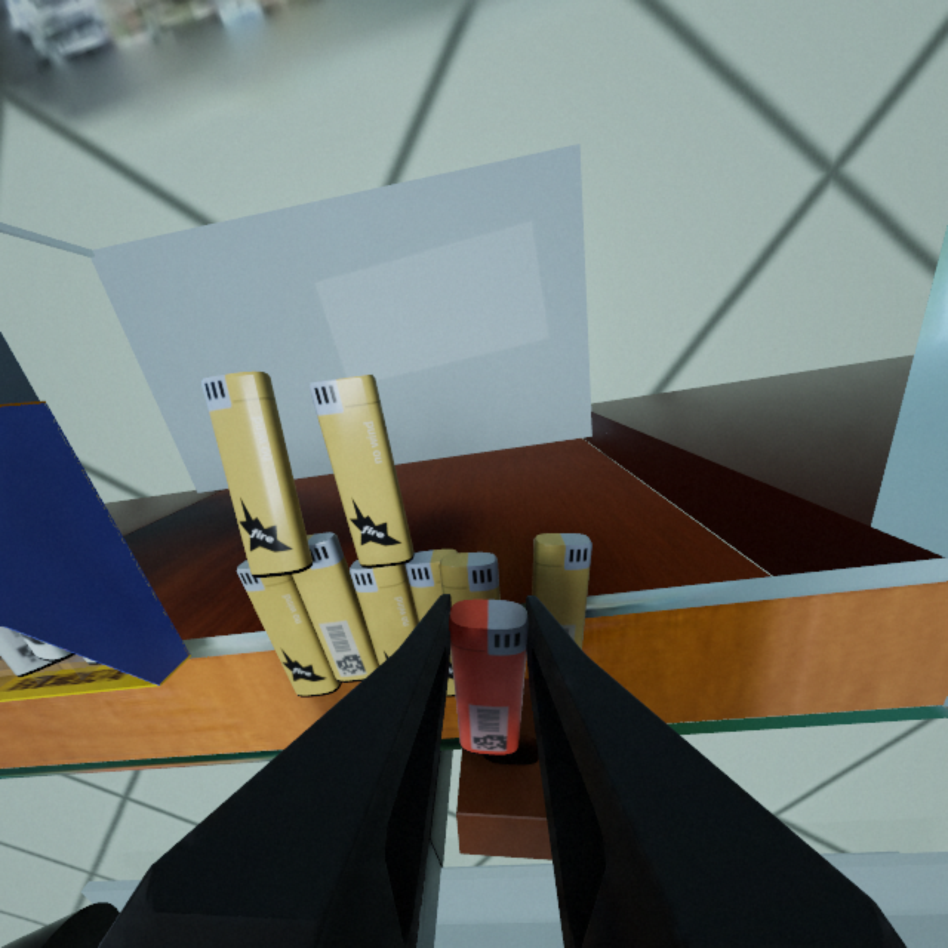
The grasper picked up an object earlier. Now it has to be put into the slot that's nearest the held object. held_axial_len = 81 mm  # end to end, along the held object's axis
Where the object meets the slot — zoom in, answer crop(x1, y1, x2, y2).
crop(320, 520, 650, 850)
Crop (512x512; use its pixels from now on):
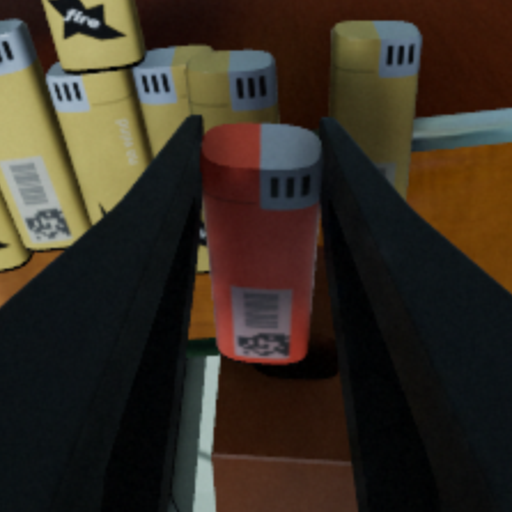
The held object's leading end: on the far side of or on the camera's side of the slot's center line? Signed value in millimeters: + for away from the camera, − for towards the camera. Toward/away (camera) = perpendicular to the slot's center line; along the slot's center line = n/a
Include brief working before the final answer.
Leading end at (262, 340), slot at (295, 354)
Gap along the axis ≈ 10.0 mm
Pushed straight in, it lands at (263, 365)
Its miss has a component of 12.2 px towards the camera
Scale that way ≈ 4.02 px/mm
Offset = 12.2 / 4.02 = 3.0 mm
Answer: -3.0
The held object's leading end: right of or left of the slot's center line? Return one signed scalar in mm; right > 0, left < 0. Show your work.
Leading end at (262, 340), slot at (295, 354)
Gap along the axis ≈ 10.0 mm
Pushed straight in, it lands at (263, 365)
Its miss has a component of 33.0 px left
Scale that way ≈ 3.53 px/mm
Offset = 33.0 / 3.53 = 9.3 mm
Answer: -9.3
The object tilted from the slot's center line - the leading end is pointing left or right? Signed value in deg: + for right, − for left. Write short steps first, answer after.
Leading end at (262, 340)
50 mm back along its center line: (261, 235)
If it were straight, that would be at (257, 199)
The difference has a component of 4.8 px right
At about 4.25 px/mm, that's 4.8 / 4.25 = 1.1 mm
Its back end leans asin(1.1 / 50) = 1° that way, so its leading end points left
Answer: -1
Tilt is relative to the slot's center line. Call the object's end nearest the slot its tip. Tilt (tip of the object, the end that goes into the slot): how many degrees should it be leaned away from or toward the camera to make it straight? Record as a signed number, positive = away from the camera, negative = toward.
-10°
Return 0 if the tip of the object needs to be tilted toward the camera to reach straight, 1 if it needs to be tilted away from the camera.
0
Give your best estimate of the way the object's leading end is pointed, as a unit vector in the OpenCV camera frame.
[0.03, 0.88, 0.48]
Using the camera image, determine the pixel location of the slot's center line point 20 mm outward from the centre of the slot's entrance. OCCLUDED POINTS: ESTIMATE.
(295, 304)
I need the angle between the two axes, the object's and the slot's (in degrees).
10
